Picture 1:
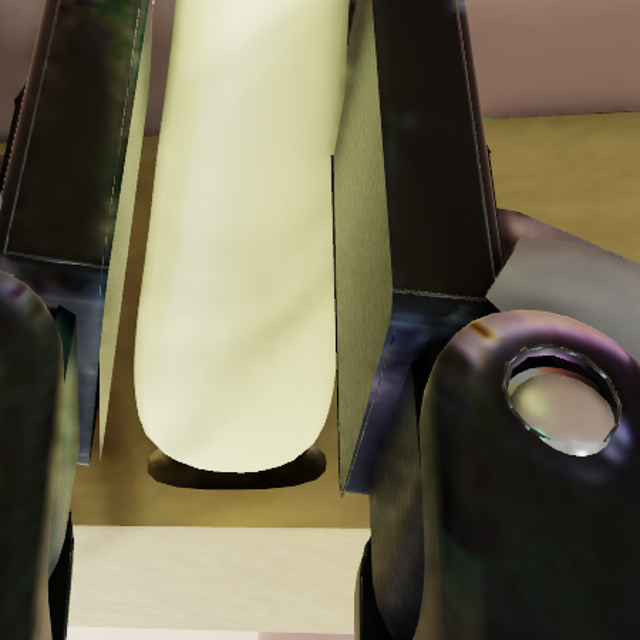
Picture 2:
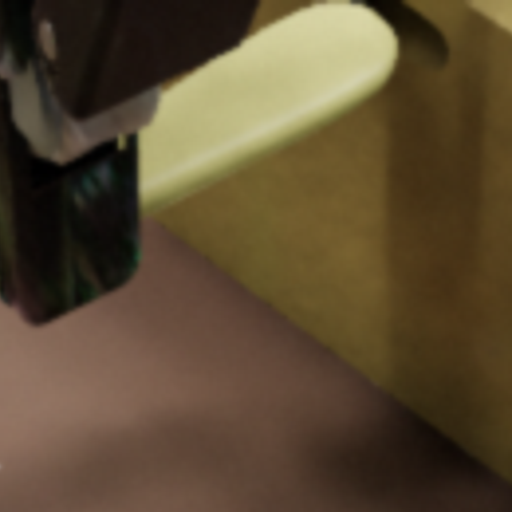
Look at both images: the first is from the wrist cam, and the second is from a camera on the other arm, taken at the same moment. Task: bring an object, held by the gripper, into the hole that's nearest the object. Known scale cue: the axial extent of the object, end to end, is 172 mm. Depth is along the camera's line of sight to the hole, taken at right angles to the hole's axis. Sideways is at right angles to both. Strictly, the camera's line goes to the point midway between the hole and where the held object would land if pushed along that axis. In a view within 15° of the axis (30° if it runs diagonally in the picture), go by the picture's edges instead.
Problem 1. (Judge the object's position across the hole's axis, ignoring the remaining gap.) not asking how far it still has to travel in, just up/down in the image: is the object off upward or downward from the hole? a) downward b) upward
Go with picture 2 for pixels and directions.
b
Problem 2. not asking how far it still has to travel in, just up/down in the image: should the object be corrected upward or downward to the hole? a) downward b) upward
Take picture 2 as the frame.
a
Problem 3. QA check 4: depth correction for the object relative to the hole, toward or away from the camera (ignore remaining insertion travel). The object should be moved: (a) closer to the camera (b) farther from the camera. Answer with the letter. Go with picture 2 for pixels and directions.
b
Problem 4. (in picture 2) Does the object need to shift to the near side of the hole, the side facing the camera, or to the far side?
far
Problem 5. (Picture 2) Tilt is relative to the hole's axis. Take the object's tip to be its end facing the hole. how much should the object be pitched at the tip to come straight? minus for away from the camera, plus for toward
-11°
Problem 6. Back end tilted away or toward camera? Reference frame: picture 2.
away
